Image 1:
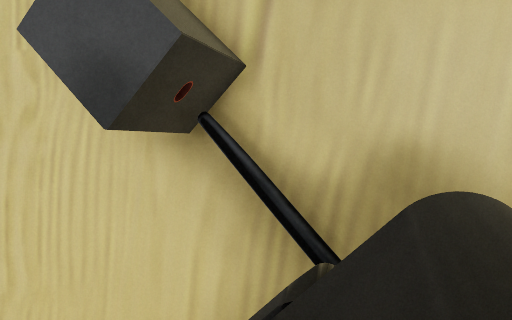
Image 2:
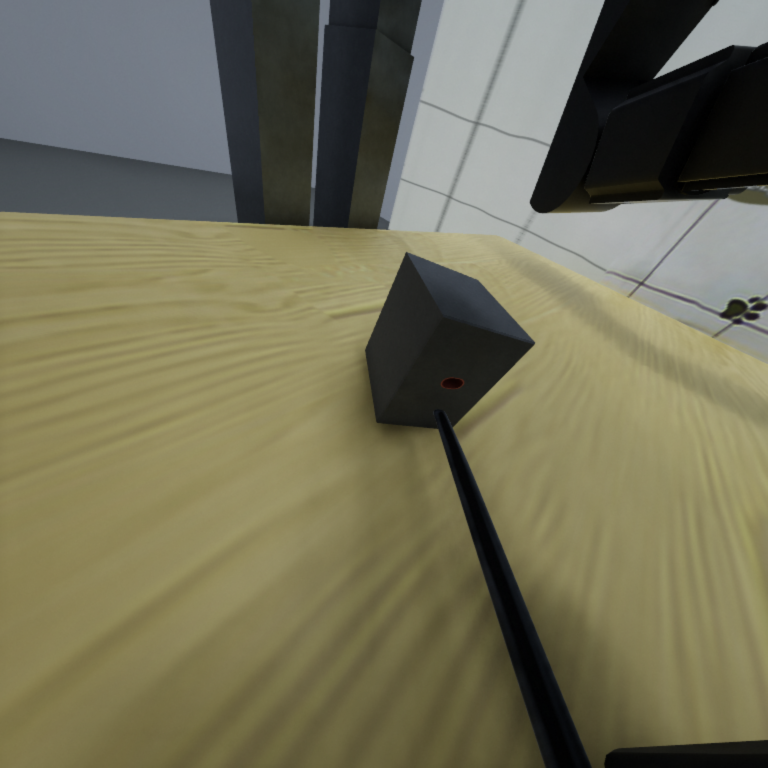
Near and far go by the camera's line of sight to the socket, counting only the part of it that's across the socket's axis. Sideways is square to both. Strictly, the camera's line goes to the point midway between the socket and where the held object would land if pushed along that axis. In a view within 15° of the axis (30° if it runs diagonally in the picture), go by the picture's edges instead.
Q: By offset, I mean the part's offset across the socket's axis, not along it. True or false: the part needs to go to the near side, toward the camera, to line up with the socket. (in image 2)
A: True
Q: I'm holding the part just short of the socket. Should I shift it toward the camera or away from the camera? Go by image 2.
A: I should shift it toward the camera.
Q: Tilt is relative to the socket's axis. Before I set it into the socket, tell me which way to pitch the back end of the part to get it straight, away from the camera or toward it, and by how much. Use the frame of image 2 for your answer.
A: Away from the camera by 3.4°
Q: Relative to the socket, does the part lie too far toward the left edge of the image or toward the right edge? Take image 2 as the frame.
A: It lies too far toward the left edge.
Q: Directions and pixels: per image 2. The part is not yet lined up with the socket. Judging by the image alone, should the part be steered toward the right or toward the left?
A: Toward the right
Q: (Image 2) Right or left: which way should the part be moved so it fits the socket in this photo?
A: right
